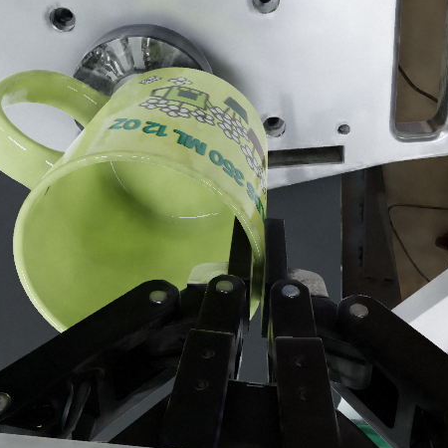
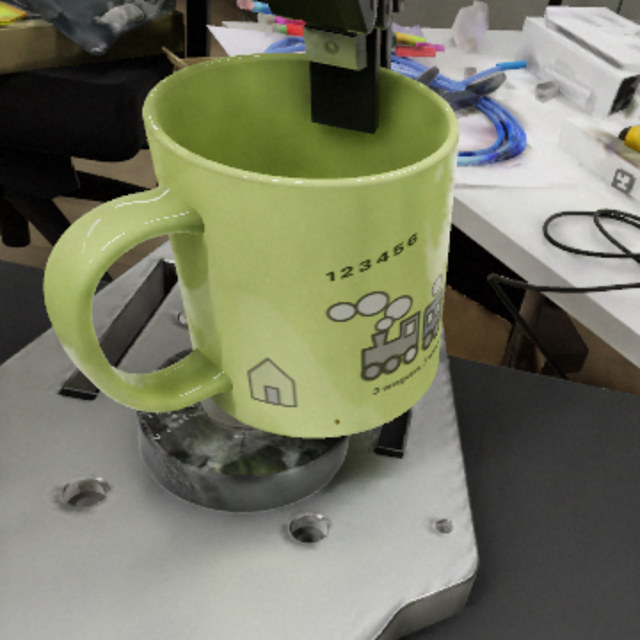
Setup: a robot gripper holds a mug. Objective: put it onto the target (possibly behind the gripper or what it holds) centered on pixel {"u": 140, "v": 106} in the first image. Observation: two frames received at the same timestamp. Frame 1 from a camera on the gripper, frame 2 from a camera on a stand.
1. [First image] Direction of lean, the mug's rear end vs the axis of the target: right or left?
Left
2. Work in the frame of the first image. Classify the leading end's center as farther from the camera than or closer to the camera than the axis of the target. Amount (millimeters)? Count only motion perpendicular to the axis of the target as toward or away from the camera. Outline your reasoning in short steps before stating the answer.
The first image: leading end at (181, 148), target at (140, 106)
The second image: leading end at (323, 357), target at (252, 399)
Let g be the gap along the axis, d the offset away from the first image's camera, and s the offset to the right in the first image
s ≈ 23.9 mm
In the first image it looks 14.0 mm out along the axis: 0.49 g + 0.87 d - 0.08 s = 14.0
In the second image it looks 16.9 mm out along the axis: 0.74 g - 0.36 d + 0.57 s = 16.9
Solving: g = 10.5 mm, d = 12.4 mm
=> 12.4 mm farther
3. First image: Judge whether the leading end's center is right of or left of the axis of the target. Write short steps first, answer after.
Leading end at (181, 148), target at (140, 106)
Gap along the axis ≈ 10.5 mm
Pushed straight on, it lands at (183, 137)
Its miss has a component of 48.1 px right
Scale that way ≈ 2.02 px/mm
Offset = 48.1 / 2.02 = 23.8 mm
=> Right
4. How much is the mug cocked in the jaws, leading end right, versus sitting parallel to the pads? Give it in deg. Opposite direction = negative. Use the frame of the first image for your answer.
0
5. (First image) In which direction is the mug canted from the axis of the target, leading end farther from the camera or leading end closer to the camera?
Farther
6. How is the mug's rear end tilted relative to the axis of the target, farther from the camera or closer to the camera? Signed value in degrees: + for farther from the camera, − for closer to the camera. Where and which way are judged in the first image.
-6
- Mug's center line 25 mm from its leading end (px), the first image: (172, 172)
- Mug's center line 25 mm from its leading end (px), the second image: (320, 303)
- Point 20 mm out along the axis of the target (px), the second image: (255, 356)
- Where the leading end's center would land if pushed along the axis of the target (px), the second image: (320, 378)
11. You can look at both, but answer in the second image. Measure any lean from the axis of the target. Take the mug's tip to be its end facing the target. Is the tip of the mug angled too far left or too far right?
Too far right
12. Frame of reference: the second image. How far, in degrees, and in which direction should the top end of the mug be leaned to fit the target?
8° to the right
